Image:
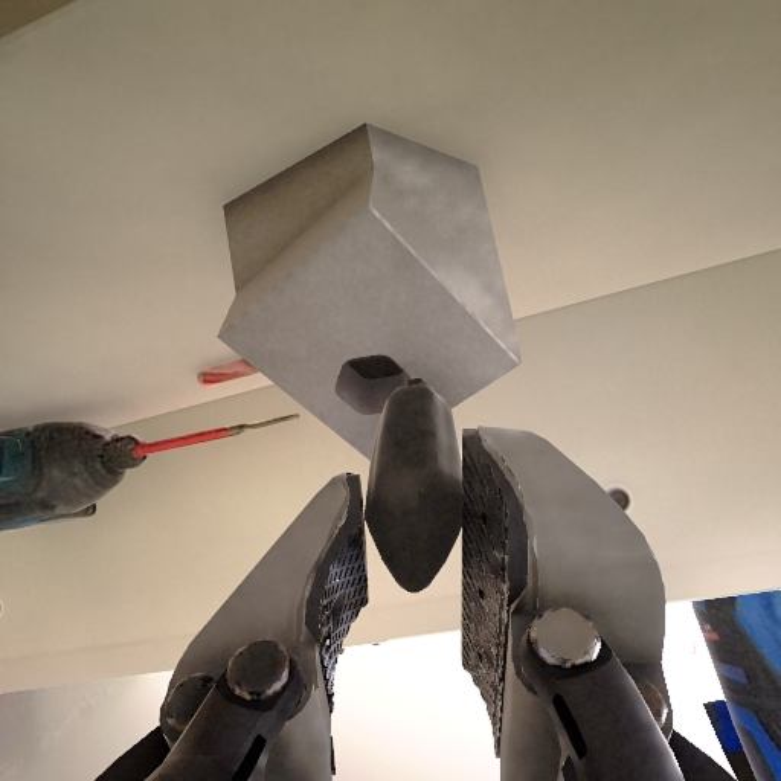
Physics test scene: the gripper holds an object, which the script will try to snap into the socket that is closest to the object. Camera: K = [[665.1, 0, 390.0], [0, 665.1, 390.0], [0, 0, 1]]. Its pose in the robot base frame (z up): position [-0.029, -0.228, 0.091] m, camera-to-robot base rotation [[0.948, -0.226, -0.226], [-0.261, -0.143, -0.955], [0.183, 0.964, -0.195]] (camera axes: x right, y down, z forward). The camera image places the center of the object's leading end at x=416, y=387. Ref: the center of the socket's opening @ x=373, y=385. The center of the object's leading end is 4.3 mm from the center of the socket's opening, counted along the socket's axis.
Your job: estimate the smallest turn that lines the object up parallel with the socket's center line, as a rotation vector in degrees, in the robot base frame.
[1, 0, 0]

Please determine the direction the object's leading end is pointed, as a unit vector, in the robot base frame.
[-0.01, -0.69, -0.73]

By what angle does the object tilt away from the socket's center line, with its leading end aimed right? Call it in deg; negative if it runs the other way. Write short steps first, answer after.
Leading end at x=416, y=387
50 mm back along its center line: x=414, y=554
If it were straight, that would be at x=412, y=557
The difference has a component of 1.5 px right
At about 5.6 px/mm, that's 1.5 / 5.6 = 0.3 mm
Its tail end leans asin(0.3 / 50) = 0° that way
=> 0

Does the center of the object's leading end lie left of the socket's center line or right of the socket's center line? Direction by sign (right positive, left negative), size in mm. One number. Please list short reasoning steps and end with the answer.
Leading end at x=416, y=387, socket at x=373, y=385
Gap along the axis ≈ 4.3 mm
Pushed straight in, it lands at x=416, y=376
Its miss has a component of 42.6 px right
Scale that way ≈ 4.08 px/mm
Offset = 42.6 / 4.08 = 10.4 mm
=> +10.4

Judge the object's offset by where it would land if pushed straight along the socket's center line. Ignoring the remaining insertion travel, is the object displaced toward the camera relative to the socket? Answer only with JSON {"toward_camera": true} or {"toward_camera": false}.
{"toward_camera": true}

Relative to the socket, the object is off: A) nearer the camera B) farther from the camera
A
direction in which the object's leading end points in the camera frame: [0.04, -0.60, 0.80]
